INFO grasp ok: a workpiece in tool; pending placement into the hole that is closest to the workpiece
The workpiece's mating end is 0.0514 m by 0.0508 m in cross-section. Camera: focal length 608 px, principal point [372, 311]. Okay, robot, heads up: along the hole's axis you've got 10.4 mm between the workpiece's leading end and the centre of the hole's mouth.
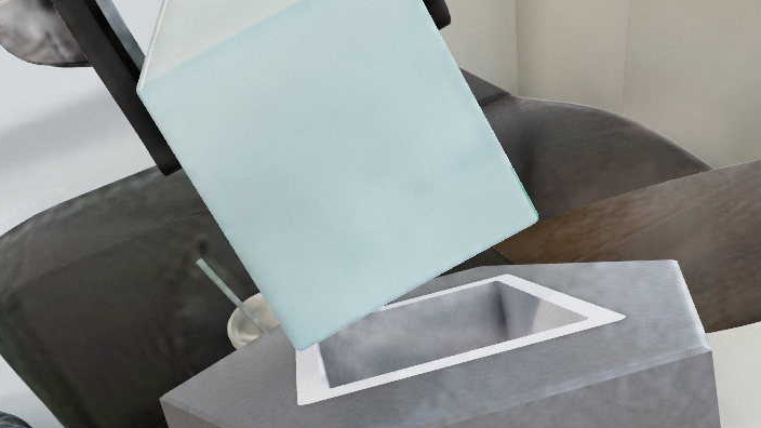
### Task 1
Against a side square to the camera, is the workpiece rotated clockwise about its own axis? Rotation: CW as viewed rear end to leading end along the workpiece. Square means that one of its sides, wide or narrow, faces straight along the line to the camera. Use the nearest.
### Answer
No
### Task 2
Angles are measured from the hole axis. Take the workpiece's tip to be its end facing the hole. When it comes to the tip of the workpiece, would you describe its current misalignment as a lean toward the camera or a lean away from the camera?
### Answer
Toward
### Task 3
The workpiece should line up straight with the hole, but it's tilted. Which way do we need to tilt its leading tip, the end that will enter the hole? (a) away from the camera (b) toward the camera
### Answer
a
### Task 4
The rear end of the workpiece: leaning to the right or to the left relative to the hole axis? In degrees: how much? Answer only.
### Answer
Left, 17 deg
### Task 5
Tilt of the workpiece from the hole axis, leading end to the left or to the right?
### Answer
Right
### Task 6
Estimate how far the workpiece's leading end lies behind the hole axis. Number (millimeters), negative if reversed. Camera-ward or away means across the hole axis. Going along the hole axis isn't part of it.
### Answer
-0.3
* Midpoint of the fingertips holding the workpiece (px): [311, 115]
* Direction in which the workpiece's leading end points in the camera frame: [0.50, 0.86, 0.11]
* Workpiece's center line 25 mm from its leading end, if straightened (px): [378, 169]
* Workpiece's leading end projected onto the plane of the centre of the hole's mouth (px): [414, 327]
